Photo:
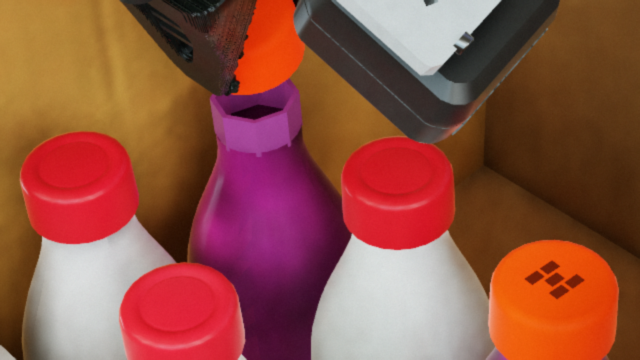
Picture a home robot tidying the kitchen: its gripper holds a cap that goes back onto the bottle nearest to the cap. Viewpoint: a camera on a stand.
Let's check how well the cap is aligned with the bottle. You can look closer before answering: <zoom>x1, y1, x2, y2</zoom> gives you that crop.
<zoom>130, 0, 330, 200</zoom>
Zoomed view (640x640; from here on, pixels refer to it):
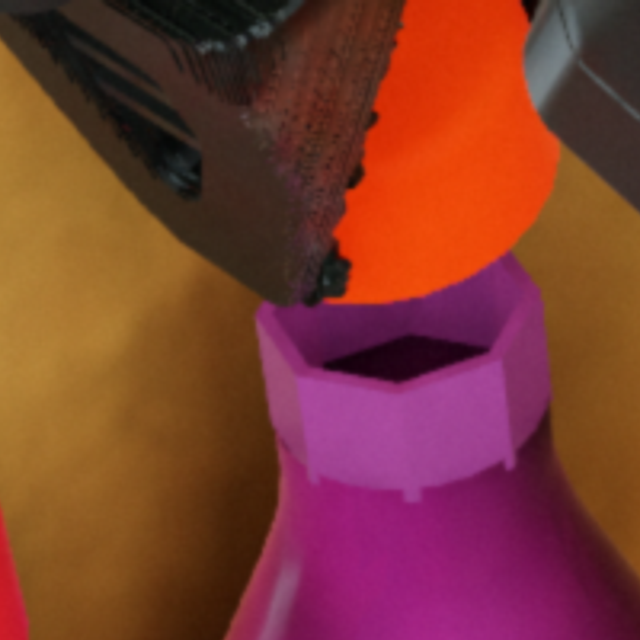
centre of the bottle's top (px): (398, 303)
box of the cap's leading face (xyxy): [213, 34, 559, 304]
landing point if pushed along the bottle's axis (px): (400, 284)
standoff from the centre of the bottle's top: 12.9 mm
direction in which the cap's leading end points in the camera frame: [0.15, 0.58, 0.80]
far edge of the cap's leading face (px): (365, 38)
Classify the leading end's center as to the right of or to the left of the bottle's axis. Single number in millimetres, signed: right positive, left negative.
+0.4
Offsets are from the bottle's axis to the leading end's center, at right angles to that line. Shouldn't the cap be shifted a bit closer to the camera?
Yes
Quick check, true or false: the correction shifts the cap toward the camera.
True
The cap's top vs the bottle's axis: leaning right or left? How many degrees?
left, 6°
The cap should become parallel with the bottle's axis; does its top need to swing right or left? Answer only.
right
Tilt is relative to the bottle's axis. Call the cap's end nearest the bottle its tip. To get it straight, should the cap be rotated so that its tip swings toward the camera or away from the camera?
Toward the camera
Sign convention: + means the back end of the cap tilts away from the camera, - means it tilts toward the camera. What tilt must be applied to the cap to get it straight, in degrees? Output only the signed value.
+12
